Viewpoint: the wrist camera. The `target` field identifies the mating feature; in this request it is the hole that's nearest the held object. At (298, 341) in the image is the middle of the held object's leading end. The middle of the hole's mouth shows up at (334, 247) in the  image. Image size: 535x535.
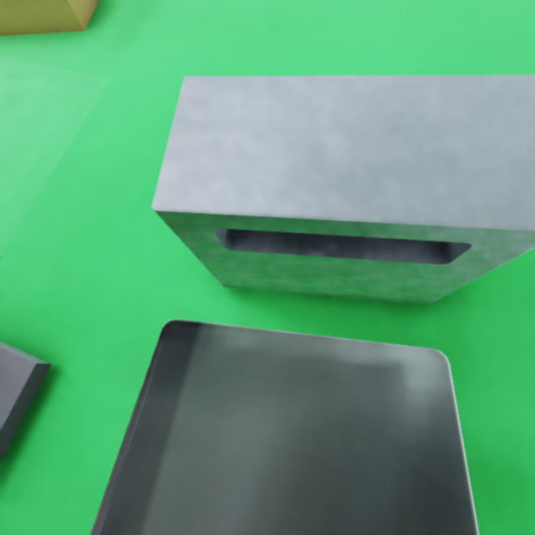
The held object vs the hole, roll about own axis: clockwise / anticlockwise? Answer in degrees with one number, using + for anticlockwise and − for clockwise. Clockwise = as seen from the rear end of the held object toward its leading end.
-1.2
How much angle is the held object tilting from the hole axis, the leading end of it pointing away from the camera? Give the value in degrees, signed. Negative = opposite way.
15.7
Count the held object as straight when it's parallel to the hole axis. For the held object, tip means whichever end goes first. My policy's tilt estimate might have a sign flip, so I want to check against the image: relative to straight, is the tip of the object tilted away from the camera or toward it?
The tip is tilted away from the camera.
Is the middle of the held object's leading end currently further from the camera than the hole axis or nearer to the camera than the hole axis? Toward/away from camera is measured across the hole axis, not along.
nearer
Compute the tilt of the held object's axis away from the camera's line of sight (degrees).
69.1°
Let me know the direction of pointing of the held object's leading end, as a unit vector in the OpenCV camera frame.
[0.14, -0.83, 0.55]
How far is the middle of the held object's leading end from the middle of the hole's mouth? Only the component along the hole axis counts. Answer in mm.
33.2 mm
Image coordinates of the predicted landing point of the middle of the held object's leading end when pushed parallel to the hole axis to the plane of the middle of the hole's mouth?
(306, 239)
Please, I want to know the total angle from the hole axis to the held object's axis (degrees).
15.7°
